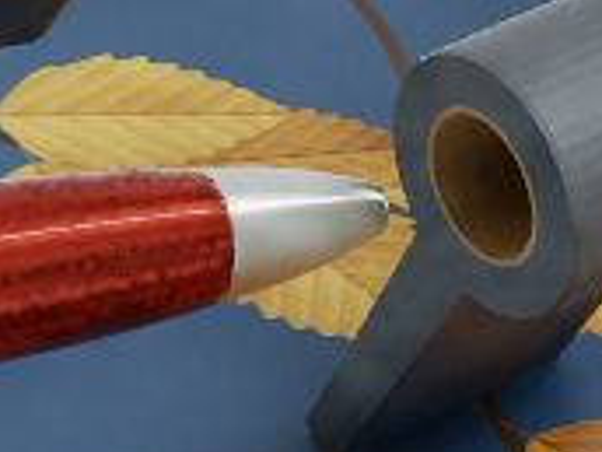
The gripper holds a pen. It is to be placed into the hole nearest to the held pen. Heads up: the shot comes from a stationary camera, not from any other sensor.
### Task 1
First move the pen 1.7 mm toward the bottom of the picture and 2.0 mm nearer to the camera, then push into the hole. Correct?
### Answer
No. That move goes the wrong way. Tilt the pen's back end 12 degrees toward the bottom of the picture, pivoting on its leading end. Move the pen 1.7 mm toward the bottom of the picture and 2.0 mm further from the camera. Then slide it straight in.

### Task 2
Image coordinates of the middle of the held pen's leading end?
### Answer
x=378, y=207

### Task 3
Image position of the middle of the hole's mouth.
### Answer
x=481, y=186

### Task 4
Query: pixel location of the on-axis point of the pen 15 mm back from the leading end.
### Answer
x=204, y=237

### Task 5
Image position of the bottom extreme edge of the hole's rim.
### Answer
x=513, y=259

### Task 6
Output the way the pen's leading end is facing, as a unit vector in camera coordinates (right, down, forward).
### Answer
[0.87, -0.16, 0.47]

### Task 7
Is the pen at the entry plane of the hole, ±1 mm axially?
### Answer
no

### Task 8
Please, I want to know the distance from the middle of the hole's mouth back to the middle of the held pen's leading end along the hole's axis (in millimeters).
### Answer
10.5

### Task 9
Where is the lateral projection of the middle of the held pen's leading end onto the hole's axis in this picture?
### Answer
x=374, y=234

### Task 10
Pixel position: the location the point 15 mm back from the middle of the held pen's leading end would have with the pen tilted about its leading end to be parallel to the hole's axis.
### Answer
x=220, y=276

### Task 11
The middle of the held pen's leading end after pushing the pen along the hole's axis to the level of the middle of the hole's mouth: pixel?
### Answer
x=486, y=160
